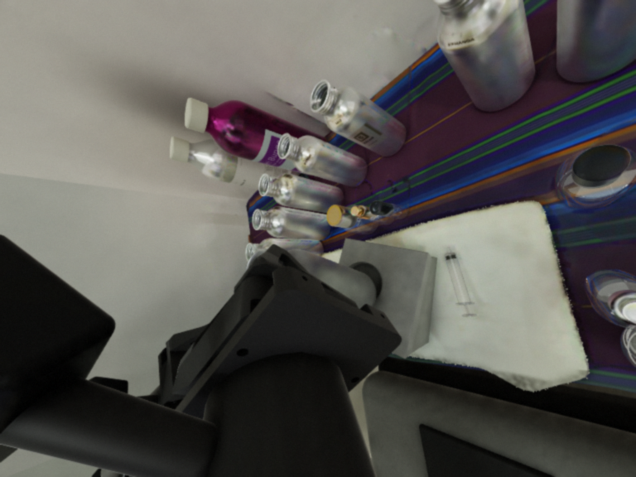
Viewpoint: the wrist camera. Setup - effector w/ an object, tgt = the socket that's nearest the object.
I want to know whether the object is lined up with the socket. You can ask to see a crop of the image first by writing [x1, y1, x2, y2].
[310, 240, 420, 350]
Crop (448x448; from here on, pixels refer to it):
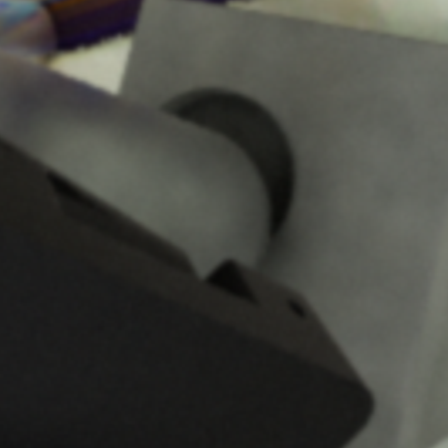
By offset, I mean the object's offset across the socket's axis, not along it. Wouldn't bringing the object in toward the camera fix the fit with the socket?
Yes
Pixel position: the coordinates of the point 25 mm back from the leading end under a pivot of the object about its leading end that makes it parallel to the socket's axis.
(157, 211)
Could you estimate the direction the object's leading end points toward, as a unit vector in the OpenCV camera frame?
[0.62, 0.29, 0.73]
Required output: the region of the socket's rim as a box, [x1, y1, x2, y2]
[130, 88, 294, 263]
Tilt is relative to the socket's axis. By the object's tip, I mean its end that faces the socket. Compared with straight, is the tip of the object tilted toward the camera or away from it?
The tip is tilted 7° toward the camera.
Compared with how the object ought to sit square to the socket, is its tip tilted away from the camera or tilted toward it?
Toward it
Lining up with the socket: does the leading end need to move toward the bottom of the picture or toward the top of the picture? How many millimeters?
14 mm up
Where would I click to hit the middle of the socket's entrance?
(208, 173)
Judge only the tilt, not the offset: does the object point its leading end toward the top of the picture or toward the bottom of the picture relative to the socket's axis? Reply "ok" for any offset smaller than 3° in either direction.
ok
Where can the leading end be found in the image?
(191, 216)
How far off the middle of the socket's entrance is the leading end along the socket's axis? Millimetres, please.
Can't tell exactly from this far: probably 0 to 24 mm. A closer look would settle it.
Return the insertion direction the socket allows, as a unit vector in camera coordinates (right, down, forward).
[0.53, 0.25, 0.81]
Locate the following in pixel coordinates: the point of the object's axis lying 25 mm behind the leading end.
(148, 207)
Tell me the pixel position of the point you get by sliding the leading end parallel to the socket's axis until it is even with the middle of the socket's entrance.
(197, 216)
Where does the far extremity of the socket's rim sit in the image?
(131, 160)
